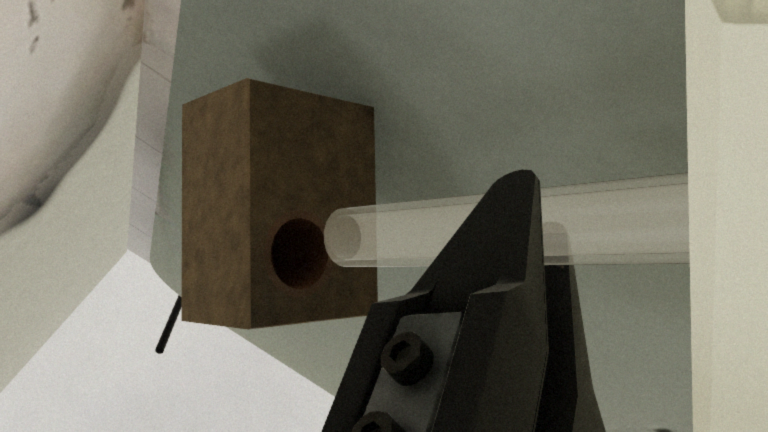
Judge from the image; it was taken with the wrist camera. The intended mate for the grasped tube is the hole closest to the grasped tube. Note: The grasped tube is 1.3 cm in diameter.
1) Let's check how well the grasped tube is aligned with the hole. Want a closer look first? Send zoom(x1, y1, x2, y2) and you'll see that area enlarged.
zoom(200, 80, 520, 400)
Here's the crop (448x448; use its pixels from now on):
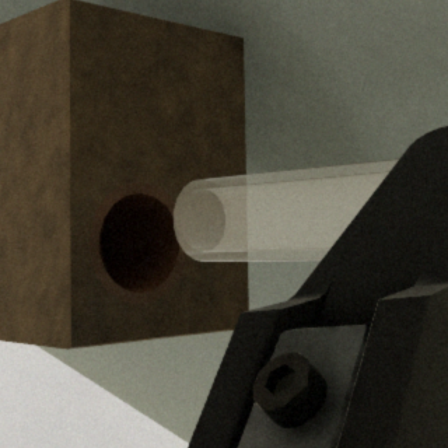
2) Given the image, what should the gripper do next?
Tilt the grasped tube's rear end 3 degrees toward the camera, pivoting on its leading end. Move the grasped tube 3 mm down in the image and 7 mm toward the camera. Then slide it straight in.
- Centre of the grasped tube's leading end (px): (203, 220)
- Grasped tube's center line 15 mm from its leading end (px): (276, 216)
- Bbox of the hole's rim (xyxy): [99, 193, 179, 293]
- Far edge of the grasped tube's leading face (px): (232, 219)
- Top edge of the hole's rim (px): (139, 193)
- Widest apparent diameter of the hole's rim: 100 px
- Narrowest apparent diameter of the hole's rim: 79 px
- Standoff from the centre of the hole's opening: 7 mm
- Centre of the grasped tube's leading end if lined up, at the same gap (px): (170, 242)
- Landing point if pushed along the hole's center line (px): (174, 221)
